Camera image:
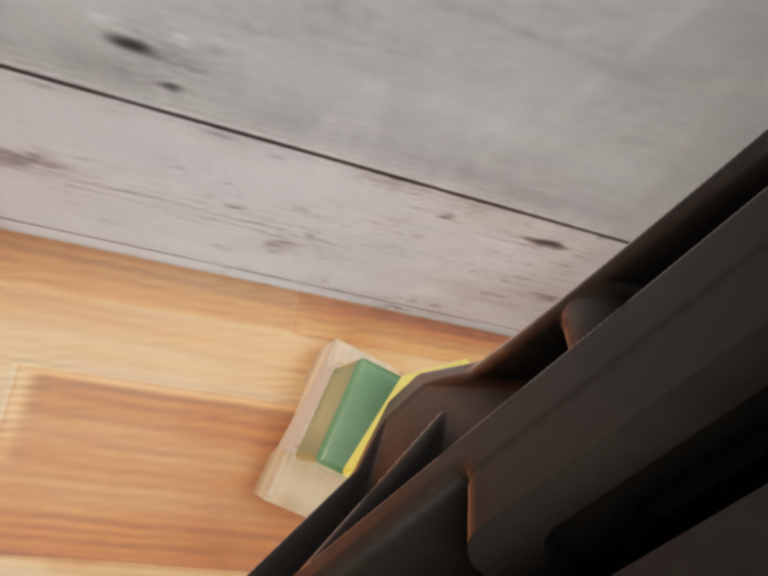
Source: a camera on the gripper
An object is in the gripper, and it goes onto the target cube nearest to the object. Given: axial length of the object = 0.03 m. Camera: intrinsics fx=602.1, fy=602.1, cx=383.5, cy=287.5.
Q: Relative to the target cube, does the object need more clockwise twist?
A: No.

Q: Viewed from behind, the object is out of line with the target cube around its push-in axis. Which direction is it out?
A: Clockwise

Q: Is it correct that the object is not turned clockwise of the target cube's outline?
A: No

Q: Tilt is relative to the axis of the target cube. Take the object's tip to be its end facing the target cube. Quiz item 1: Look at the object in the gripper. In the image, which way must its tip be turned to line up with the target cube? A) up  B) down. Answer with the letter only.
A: A

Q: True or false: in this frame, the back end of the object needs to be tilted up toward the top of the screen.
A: False

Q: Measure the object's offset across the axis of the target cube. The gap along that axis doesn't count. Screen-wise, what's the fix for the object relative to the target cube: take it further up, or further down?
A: Take it further up on the screen.

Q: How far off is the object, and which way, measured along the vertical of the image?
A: 6.0 mm toward the bottom

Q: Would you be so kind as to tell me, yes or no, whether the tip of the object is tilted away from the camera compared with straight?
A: No

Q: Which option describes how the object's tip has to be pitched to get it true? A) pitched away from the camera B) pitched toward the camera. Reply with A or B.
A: A

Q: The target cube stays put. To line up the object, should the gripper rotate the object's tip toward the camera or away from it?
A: Rotate the tip 6° away from the camera.

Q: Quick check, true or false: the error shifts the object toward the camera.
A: False

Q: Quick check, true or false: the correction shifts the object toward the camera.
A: True

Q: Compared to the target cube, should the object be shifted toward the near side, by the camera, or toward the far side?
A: Toward the near side, 4.1 mm.
